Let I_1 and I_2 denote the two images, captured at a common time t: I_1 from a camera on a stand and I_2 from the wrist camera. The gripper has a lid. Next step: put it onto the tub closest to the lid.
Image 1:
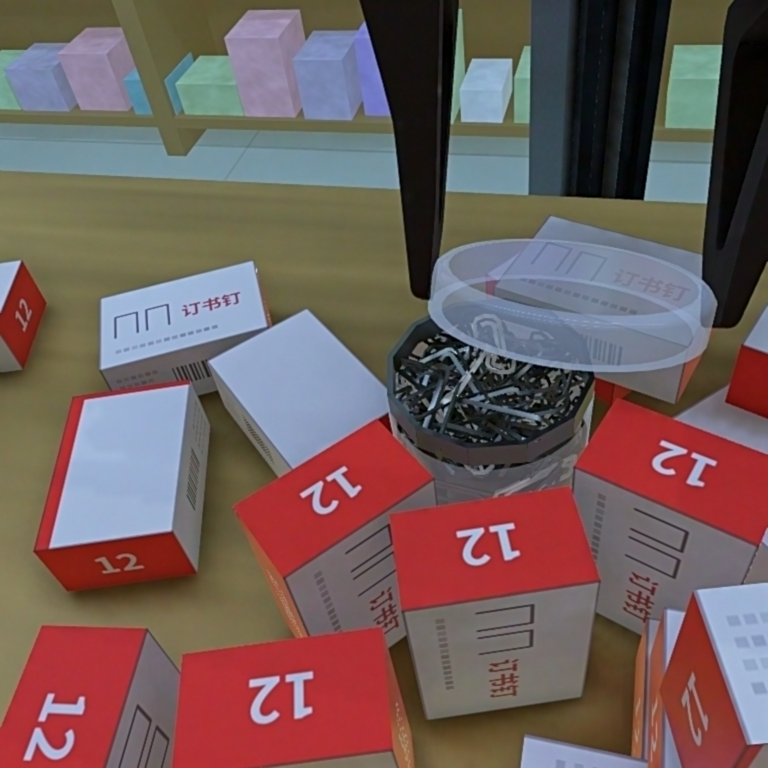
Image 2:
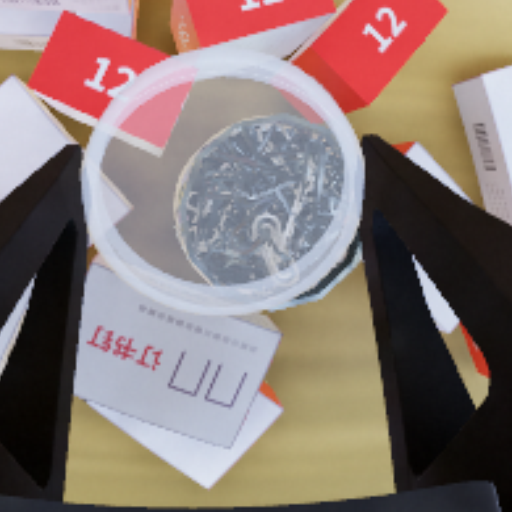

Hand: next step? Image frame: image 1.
Swing the lid's tail end 7° left and 23° toward the camera, pivoting on its leading end. Move the lid 16.4 mm left and 8.8 mm away from the camera. Then slide it straight on.
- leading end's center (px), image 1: [564, 315]
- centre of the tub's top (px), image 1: [487, 366]
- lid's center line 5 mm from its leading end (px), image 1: [567, 292]
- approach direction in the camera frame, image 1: [0.12, 0.68, 0.73]
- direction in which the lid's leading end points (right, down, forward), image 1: [-0.05, 0.91, 0.42]
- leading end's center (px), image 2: [222, 183]
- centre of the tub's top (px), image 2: [279, 212]
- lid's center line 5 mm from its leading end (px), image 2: [223, 193]
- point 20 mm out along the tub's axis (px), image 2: [299, 217]
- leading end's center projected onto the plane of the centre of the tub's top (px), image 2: [210, 182]
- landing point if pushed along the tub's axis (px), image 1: [559, 395]

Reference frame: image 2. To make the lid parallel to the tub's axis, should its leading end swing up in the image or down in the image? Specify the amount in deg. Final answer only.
down, 23°

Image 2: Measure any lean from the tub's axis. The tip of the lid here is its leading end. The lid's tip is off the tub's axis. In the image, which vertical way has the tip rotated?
Up

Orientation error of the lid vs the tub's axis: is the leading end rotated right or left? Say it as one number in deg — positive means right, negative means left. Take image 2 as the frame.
5

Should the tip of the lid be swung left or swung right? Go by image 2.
It should be swung left.
